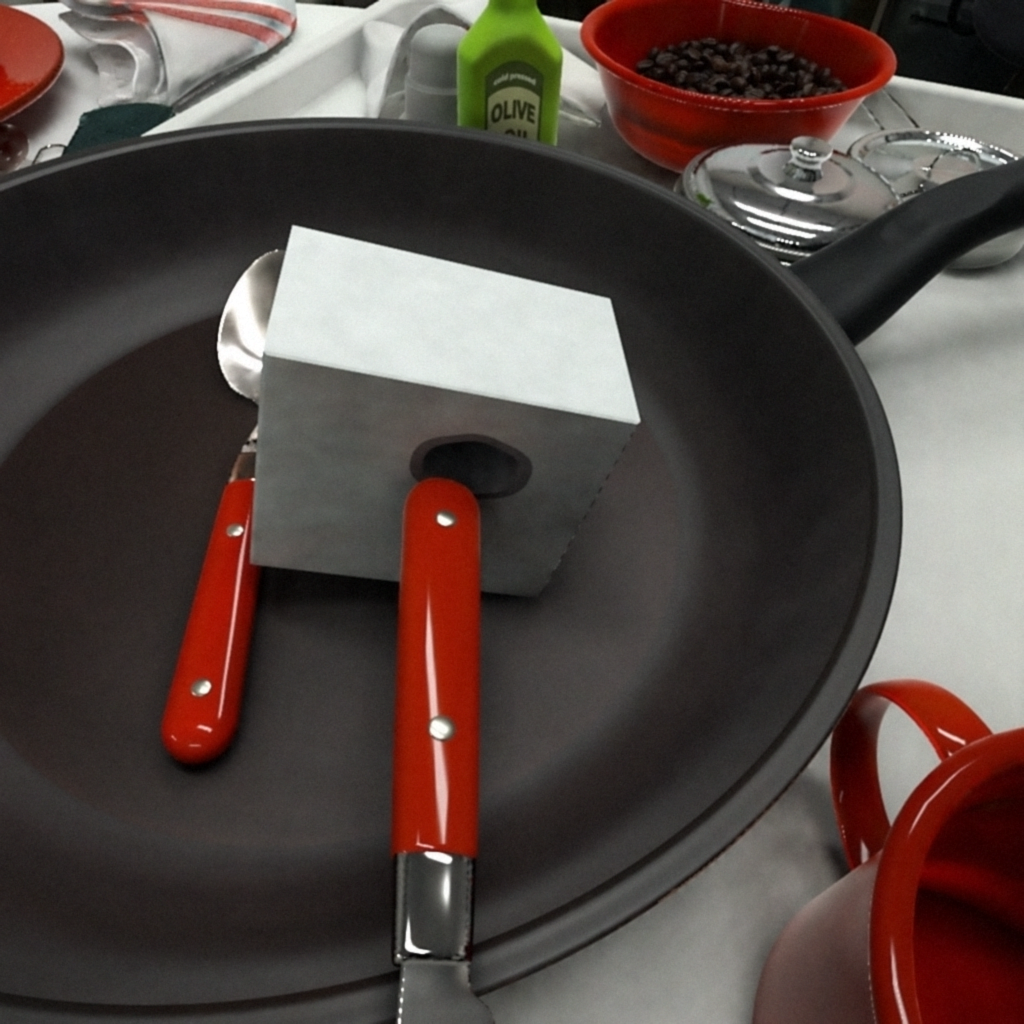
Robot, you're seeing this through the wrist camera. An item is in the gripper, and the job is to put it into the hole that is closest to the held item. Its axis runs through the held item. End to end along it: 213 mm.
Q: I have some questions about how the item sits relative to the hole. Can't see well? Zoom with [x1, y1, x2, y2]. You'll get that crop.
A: [250, 400, 620, 770]
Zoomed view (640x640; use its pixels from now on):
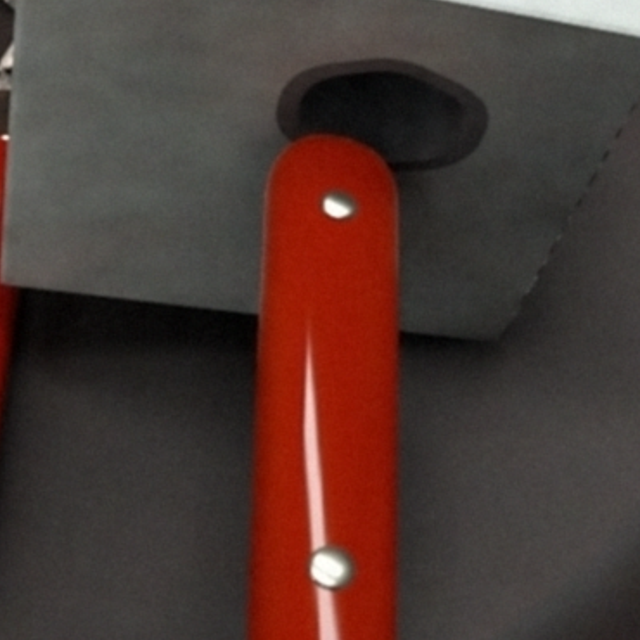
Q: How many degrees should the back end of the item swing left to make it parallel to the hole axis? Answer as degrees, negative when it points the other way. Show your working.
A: Leading end at (333, 146)
50 mm back along its center line: (327, 452)
If it were straight, that would be at (333, 470)
The difference has a component of 5.6 px left
At about 8.86 px/mm, that's 5.6 / 8.86 = 0.6 mm
Its back end leans asin(0.6 / 50) = 1° that way, so its leading end points right
Answer: -1
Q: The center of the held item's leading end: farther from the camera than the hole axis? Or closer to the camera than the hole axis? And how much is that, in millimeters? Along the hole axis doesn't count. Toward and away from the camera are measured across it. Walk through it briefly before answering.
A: Leading end at (333, 146), hole at (383, 119)
Gap along the axis ≈ 0.5 mm
Pushed straight in, it lands at (333, 143)
Its miss has a component of 23.8 px farther from the camera
Scale that way ≈ 4.92 px/mm
Offset = 23.8 / 4.92 = 4.8 mm
Answer: Farther, 4.8 mm
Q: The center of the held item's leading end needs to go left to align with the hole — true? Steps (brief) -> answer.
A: Leading end at (333, 146), hole at (383, 119)
Gap along the axis ≈ 0.5 mm
Pushed straight in, it lands at (333, 143)
Its miss has a component of 50.7 px left
Scale that way ≈ 7.25 px/mm
Offset = 50.7 / 7.25 = 7.0 mm
Answer: No
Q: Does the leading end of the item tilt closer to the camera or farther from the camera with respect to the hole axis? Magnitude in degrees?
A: Farther, 5°
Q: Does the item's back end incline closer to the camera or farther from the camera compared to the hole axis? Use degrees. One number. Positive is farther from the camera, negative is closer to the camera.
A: -5
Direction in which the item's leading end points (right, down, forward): [-0.05, -0.71, 0.70]
